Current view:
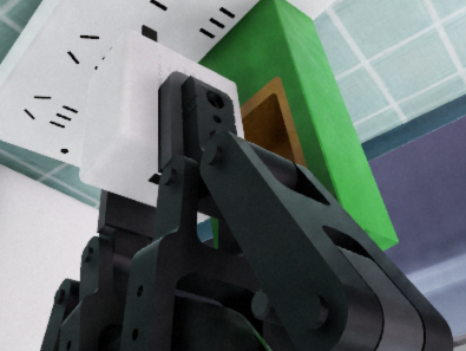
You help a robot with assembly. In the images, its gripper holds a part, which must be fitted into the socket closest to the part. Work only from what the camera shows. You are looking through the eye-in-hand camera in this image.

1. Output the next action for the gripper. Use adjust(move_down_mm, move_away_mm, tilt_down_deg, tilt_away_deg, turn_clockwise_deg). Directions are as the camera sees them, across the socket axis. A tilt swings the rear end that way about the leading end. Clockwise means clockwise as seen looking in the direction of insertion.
adjust(0.1, -17.7, 0, -5, 0)
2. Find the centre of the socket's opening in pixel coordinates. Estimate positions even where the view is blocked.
(259, 167)
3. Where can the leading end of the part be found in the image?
(221, 151)
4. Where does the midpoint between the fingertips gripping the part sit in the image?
(163, 134)
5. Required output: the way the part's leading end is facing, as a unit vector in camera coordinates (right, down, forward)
[0.81, 0.34, 0.47]
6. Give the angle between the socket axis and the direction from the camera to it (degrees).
50°
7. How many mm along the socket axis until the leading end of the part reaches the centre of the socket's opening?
4.4 mm
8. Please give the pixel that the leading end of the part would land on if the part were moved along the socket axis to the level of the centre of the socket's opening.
(230, 155)
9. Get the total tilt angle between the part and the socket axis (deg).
5°
